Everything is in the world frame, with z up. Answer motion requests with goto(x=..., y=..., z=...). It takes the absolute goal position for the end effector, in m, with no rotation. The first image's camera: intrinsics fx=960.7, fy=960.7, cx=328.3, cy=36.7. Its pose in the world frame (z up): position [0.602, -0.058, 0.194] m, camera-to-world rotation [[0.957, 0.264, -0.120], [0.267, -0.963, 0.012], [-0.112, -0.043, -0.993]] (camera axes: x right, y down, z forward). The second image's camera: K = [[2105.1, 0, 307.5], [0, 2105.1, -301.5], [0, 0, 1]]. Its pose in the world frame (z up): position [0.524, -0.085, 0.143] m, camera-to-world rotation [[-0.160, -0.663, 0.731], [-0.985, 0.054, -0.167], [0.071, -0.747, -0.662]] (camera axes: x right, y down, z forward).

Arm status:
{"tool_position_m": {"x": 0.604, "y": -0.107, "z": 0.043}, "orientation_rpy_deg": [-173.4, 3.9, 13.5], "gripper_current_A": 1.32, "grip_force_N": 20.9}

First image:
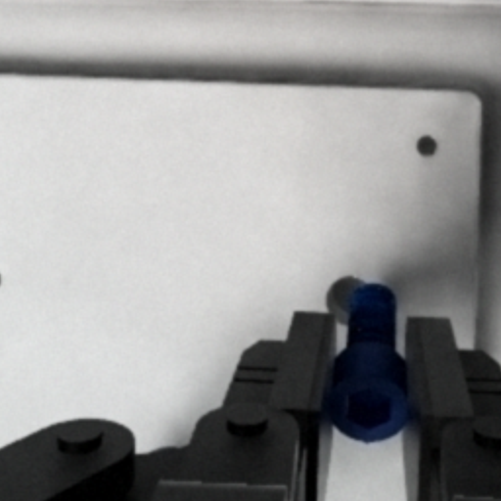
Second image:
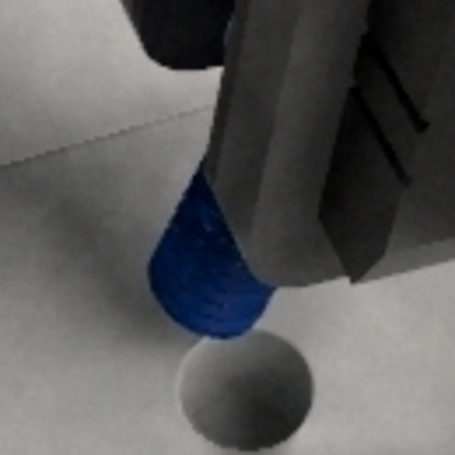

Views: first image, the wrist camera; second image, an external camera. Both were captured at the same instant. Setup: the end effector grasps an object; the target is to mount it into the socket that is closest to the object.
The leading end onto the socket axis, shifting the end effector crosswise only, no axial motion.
goto(x=0.600, y=-0.110, z=0.043)
